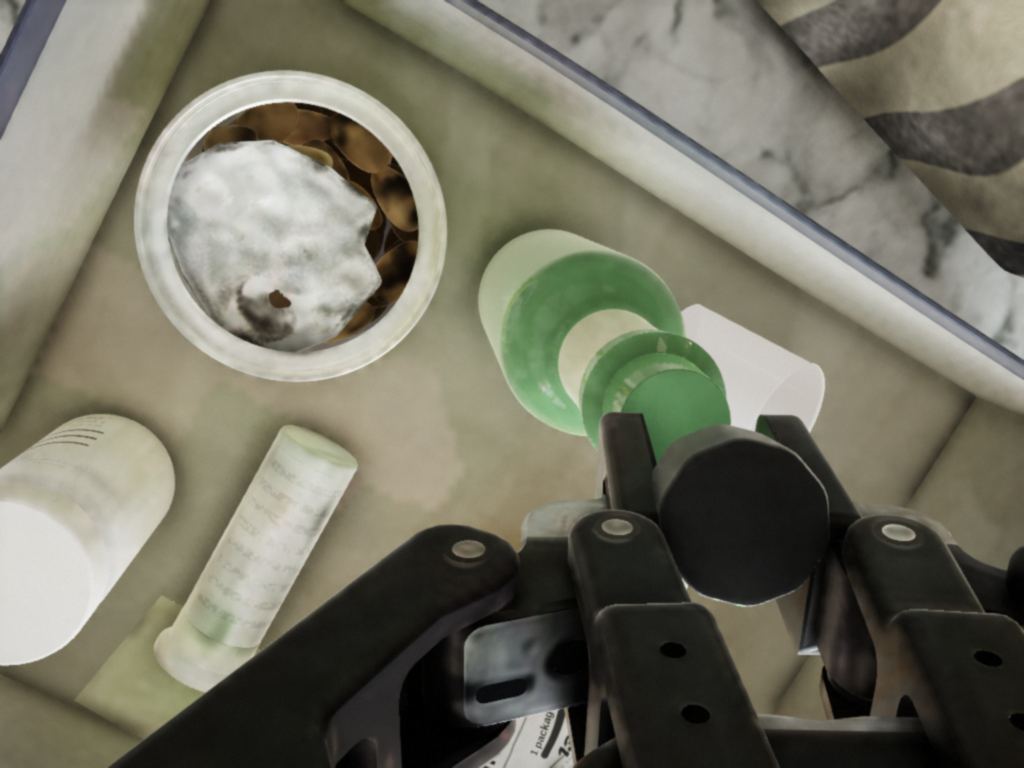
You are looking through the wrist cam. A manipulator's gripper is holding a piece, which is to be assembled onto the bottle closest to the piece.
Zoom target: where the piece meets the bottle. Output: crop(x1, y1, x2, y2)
crop(550, 310, 850, 610)
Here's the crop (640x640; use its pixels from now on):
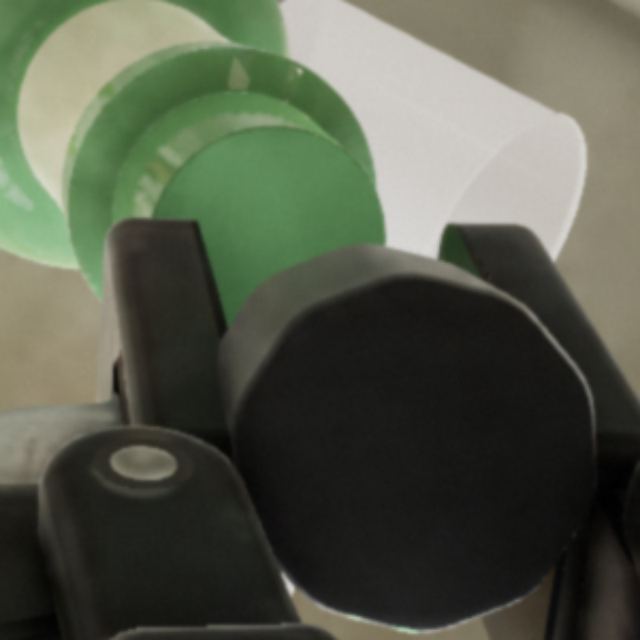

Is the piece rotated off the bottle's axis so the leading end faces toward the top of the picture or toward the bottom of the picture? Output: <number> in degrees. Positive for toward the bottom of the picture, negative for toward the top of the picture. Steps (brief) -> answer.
Leading end at [369, 407]
10 mm back along its center line: [398, 441]
If it were straight, that would be at [416, 458]
The difference has a component of 16.7 px toward the top of the picture
At about 15.0 px/mm, that's 16.7 / 15.0 = 1.1 mm
Its back end leans asin(1.1 / 10) = 6° that way, so its leading end points toward the bottom of the picture
So: 6

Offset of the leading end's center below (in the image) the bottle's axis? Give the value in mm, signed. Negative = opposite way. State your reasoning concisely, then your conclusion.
Leading end at [369, 407], bottle at [267, 246]
Gap along the axis ≈ 30.7 mm
Pushed straight on, it lands at [257, 286]
Its miss has a component of 40.6 px toward the bottom of the picture
Scale that way ≈ 11.81 px/mm
Offset = 40.6 / 11.81 = 3.4 mm
So: 3.4

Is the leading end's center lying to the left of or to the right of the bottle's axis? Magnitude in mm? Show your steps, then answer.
Leading end at [369, 407], bottle at [267, 246]
Gap along the axis ≈ 30.7 mm
Pushed straight on, it lands at [257, 286]
Its miss has a component of 8.5 px to the left
Scale that way ≈ 11.98 px/mm
Offset = 8.5 / 11.98 = 0.7 mm
So: Left, 0.7 mm

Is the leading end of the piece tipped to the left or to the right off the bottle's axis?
Right

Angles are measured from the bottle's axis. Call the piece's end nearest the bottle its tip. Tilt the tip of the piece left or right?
Left

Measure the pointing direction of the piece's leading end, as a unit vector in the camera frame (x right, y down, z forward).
[0.02, -0.10, 0.99]

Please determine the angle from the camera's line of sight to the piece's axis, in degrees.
16 degrees

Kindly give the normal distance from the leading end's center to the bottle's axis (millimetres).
3.5 mm
